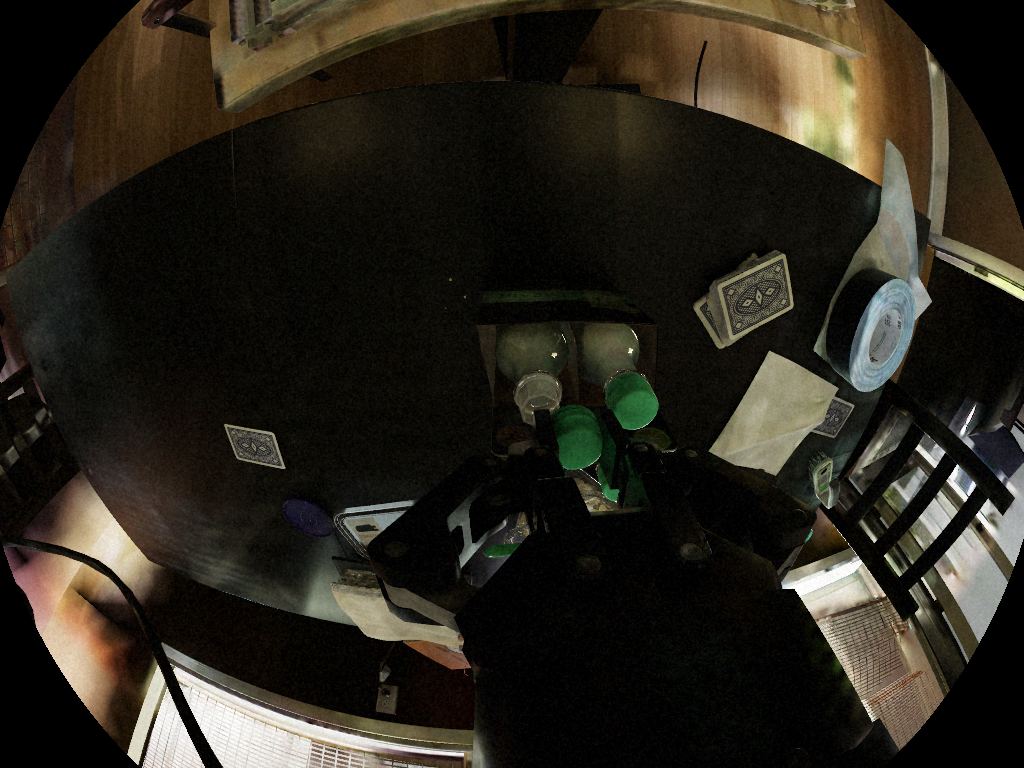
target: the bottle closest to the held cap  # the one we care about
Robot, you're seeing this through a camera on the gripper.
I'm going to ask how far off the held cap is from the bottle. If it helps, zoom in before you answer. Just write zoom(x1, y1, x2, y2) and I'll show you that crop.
zoom(500, 350, 650, 500)
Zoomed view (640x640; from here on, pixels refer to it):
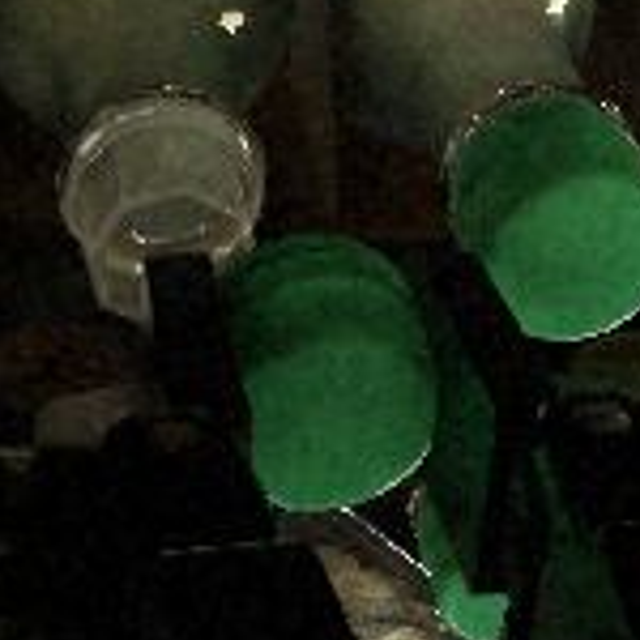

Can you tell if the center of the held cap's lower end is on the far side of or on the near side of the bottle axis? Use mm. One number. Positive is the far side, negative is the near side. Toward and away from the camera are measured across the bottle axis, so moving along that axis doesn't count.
5

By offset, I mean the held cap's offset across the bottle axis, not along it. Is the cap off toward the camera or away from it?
away
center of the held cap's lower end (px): (303, 324)
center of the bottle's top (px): (172, 260)
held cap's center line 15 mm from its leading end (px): (323, 408)
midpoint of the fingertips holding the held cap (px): (303, 330)
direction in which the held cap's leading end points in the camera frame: [-0.02, -0.50, 0.87]

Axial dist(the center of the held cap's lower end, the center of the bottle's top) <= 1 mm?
no
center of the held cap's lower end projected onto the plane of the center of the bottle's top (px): (290, 273)
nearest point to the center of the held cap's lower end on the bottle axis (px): (180, 311)
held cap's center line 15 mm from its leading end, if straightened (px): (323, 409)
